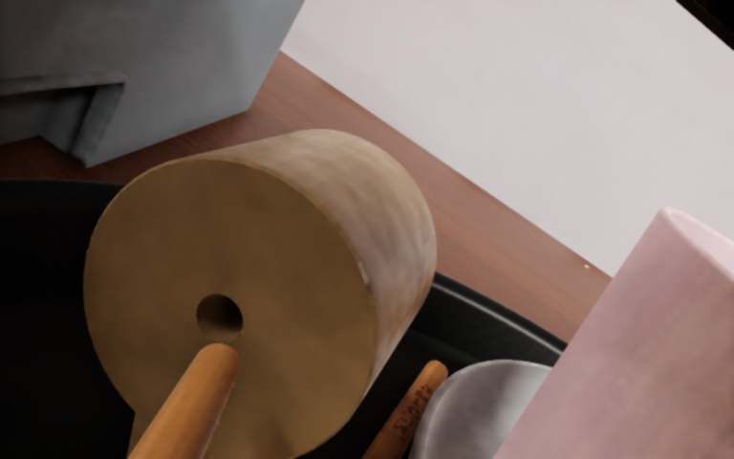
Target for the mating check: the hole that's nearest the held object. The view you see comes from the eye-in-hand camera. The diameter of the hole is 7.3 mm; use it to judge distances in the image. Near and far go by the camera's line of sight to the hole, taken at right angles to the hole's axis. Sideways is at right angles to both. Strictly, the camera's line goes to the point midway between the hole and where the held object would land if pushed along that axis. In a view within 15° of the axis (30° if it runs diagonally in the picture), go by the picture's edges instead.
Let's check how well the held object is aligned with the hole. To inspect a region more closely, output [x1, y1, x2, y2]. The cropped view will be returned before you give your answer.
[0, 49, 410, 459]
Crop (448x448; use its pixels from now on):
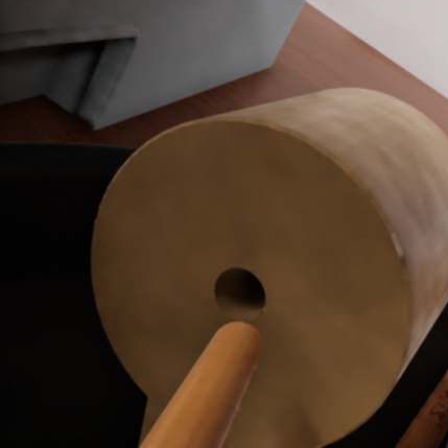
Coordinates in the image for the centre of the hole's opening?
(239, 294)
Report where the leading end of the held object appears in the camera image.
(240, 340)
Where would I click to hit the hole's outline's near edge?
(258, 279)
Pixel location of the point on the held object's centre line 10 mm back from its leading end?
(218, 381)
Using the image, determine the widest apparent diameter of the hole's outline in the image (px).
57
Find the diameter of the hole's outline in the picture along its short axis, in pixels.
48
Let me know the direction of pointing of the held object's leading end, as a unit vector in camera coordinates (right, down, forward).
[0.01, -0.22, 0.97]
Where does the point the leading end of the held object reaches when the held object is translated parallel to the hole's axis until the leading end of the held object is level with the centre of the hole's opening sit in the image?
(281, 306)
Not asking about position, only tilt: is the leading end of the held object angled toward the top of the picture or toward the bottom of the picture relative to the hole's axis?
up
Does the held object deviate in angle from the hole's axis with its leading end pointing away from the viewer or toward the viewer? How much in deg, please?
12° away
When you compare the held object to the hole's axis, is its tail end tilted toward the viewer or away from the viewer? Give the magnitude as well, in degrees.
12° toward
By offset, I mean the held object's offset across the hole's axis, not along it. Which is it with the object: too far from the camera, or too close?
Too close to the camera, 4 mm.
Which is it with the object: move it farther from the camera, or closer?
Move it farther from the camera, 4 mm.
